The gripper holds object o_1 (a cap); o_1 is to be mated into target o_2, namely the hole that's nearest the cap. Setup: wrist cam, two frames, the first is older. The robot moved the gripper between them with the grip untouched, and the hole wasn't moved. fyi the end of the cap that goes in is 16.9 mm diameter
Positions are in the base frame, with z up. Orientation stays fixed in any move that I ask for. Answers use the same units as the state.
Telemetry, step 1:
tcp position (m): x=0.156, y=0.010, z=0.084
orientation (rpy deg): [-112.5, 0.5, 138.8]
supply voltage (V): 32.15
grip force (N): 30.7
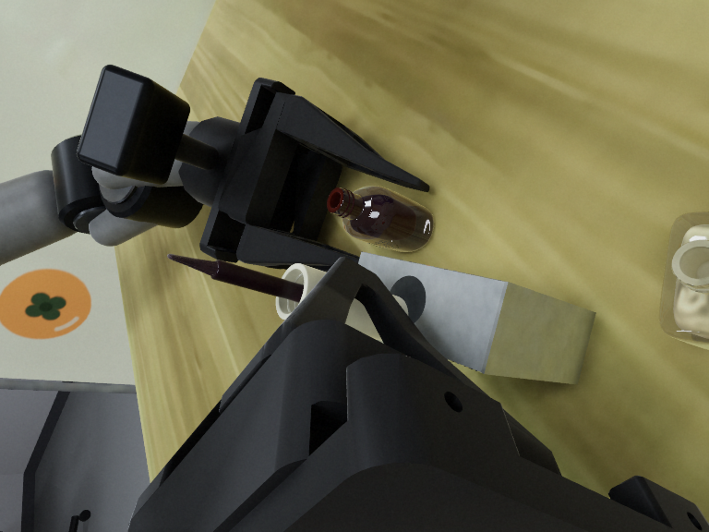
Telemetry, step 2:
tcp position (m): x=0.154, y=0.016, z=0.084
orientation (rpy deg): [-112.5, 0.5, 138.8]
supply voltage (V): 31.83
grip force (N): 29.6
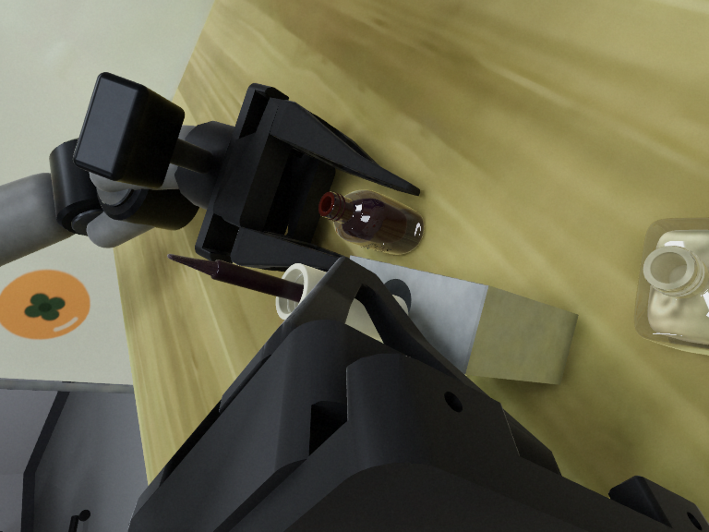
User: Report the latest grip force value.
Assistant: 29.6 N
